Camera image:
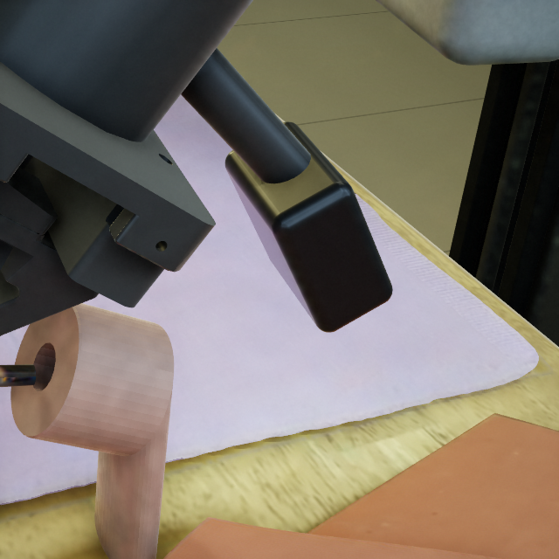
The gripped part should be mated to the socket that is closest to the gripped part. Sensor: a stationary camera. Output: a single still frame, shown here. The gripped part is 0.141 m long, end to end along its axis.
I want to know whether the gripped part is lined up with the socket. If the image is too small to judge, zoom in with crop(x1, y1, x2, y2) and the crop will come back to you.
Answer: crop(0, 300, 110, 410)
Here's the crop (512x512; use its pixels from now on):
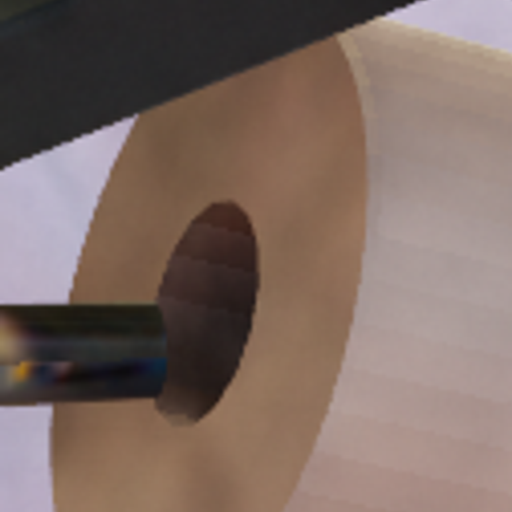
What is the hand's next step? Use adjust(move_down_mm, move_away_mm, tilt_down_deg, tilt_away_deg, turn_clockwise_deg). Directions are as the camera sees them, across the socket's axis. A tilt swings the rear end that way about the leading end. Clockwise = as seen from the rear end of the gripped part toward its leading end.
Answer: adjust(-2.7, 0.5, -13, -9, 0)
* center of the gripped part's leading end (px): x=155, y=350
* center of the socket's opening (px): x=203, y=313
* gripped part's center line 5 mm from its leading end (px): x=67, y=352
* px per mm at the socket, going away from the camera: 7.6
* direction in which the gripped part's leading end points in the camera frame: [0.89, 0.02, 0.45]
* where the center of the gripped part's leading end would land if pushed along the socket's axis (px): x=195, y=359
